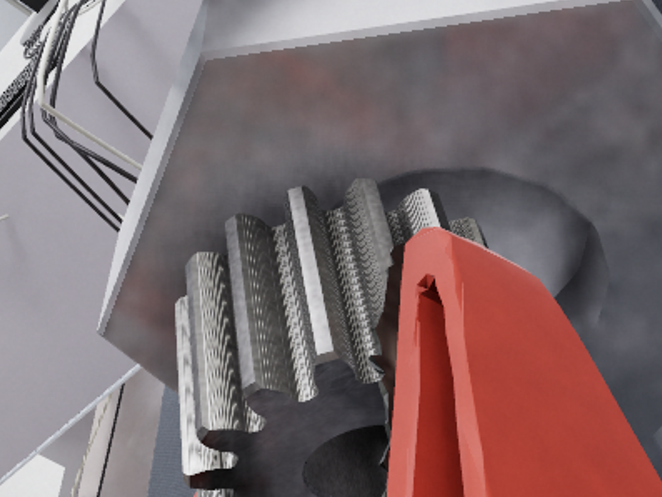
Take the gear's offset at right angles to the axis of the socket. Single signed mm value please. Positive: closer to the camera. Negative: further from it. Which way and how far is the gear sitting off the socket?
5.8

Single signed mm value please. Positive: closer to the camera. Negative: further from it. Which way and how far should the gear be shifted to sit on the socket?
-5.8

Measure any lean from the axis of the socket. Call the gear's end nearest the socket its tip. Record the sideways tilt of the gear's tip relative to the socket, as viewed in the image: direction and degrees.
Left, 6.9°

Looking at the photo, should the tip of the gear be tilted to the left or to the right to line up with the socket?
To the right.

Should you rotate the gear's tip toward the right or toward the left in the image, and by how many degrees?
Toward the right, 6.9°

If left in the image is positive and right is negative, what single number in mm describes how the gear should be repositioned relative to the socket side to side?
-14.5 mm

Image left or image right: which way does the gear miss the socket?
Image left

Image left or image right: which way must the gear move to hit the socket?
Image right

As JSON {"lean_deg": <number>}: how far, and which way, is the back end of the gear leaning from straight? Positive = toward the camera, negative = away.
{"lean_deg": -5.8}

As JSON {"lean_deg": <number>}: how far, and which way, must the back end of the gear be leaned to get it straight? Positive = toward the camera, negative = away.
{"lean_deg": 5.8}
